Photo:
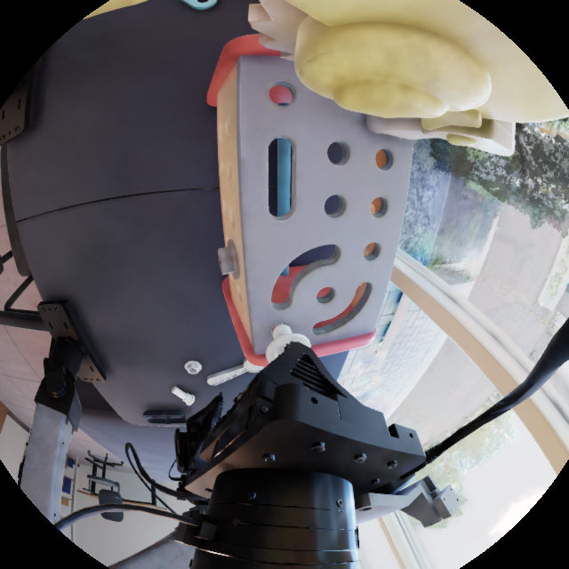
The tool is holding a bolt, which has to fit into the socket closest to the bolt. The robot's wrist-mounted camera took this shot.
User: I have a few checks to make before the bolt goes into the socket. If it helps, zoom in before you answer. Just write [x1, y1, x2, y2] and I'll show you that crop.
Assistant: [220, 280, 320, 380]
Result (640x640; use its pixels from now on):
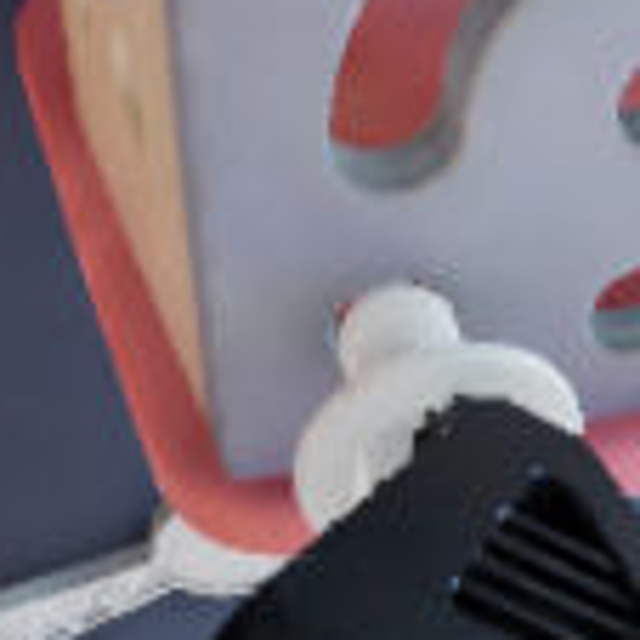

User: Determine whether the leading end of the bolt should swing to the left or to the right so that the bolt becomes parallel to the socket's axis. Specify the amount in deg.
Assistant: 0 degrees

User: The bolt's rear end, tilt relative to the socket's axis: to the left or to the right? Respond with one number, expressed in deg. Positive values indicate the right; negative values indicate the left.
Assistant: 0
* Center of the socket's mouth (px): [390, 328]
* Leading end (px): [390, 321]
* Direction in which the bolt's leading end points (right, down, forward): [-0.24, -0.51, 0.83]
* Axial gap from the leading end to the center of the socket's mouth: 1 mm
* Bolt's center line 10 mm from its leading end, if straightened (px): [410, 375]
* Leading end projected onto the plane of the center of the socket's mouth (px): [389, 318]
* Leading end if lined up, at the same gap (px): [392, 331]
